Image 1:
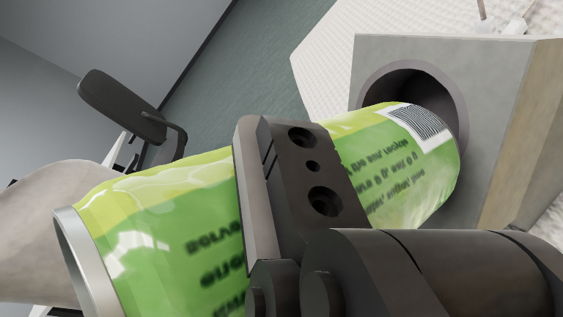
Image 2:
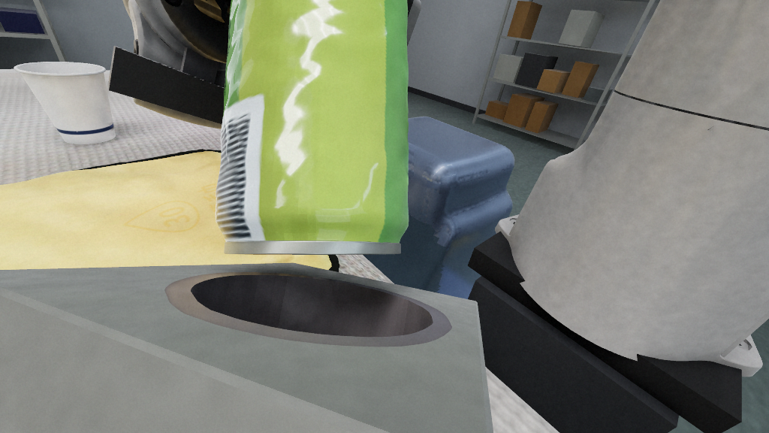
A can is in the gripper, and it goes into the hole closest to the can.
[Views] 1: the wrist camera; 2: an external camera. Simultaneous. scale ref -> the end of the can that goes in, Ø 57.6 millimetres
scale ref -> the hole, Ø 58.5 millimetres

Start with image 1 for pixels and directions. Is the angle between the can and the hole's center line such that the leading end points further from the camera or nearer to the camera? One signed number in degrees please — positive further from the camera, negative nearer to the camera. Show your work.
If it were straight, the can would be seen about 38° from end-on
It's seen about 30° from end-on
Its back end leans 38 - 30 = 8° nearer to the camera, so its leading end points further from the camera
Final answer: +8
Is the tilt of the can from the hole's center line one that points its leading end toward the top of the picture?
yes
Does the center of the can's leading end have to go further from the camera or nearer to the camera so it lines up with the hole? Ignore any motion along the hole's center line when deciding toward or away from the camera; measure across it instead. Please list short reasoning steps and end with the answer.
Image 1: leading end at (403, 155), hole at (402, 125)
Image 2: leading end at (318, 253), hole at (322, 296)
Let g be the gap along the axis, d the offset away from image 1's camera, and s the offset downward in image 1
s ≈ 15.0 mm
In image 1 it looks 3.3 mm out along the axis: 0.59 g + 0.81 d - 0.06 s = 3.3
In image 2 it looks 12.7 mm out along the axis: 0.98 g + 0.02 d + 0.2 s = 12.7
Solving: g = 9.9 mm, d = -2.1 mm
Final answer: further
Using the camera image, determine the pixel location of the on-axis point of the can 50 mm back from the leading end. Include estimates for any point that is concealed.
(346, 187)
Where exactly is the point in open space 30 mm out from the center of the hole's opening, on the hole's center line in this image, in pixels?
(363, 136)
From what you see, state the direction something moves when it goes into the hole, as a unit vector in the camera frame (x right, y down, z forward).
[0.82, -0.23, 0.52]
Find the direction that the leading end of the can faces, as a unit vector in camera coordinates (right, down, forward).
[0.72, -0.26, 0.65]
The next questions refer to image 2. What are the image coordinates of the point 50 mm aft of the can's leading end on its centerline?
(322, 102)
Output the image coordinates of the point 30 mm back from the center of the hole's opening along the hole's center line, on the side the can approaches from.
(342, 185)
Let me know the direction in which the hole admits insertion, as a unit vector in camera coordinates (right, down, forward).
[-0.16, 0.98, -0.09]
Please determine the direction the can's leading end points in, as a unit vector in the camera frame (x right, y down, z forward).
[0.00, 0.99, -0.12]
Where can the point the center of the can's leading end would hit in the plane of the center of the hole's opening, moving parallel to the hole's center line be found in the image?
(312, 285)
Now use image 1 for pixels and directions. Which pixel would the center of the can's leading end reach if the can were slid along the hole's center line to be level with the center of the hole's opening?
(415, 151)
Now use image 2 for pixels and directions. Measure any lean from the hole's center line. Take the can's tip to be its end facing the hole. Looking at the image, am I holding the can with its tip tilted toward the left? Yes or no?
No
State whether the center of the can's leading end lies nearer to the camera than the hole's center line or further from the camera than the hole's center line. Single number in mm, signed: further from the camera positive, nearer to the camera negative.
+14.8
